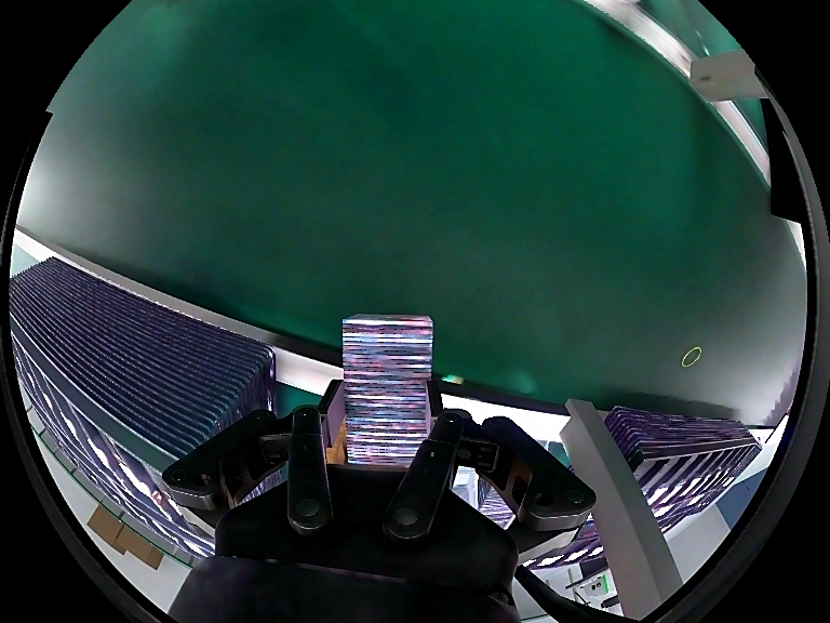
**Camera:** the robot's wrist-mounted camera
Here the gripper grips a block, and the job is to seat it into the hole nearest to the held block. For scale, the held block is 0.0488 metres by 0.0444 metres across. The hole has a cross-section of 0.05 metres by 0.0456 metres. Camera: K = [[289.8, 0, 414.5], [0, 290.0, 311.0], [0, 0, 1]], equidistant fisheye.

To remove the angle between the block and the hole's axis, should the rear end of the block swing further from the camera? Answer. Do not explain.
no
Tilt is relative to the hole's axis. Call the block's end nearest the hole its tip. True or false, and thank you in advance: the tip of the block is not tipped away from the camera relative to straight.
True
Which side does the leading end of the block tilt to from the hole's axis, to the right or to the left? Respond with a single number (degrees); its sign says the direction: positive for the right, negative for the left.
-3
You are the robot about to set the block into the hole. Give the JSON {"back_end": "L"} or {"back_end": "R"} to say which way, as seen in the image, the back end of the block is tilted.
{"back_end": "R"}
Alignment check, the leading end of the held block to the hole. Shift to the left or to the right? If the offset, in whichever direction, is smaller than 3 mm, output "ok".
left
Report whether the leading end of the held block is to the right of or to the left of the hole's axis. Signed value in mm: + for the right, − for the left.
+14.7
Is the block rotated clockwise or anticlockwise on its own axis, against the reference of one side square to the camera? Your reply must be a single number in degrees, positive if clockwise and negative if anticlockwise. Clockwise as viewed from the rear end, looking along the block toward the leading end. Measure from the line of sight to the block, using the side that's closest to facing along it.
+4
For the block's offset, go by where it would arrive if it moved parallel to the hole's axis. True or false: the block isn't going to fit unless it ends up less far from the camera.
True
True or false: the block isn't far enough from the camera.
False
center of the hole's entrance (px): [369, 465]
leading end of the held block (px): [389, 447]
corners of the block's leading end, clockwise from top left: [359, 431], [424, 433], [427, 466], [347, 462]
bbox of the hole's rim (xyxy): [329, 439, 406, 494]
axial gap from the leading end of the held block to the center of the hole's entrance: 17.2 mm
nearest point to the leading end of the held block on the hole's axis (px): [368, 451]
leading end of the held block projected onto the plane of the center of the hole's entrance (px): [390, 462]
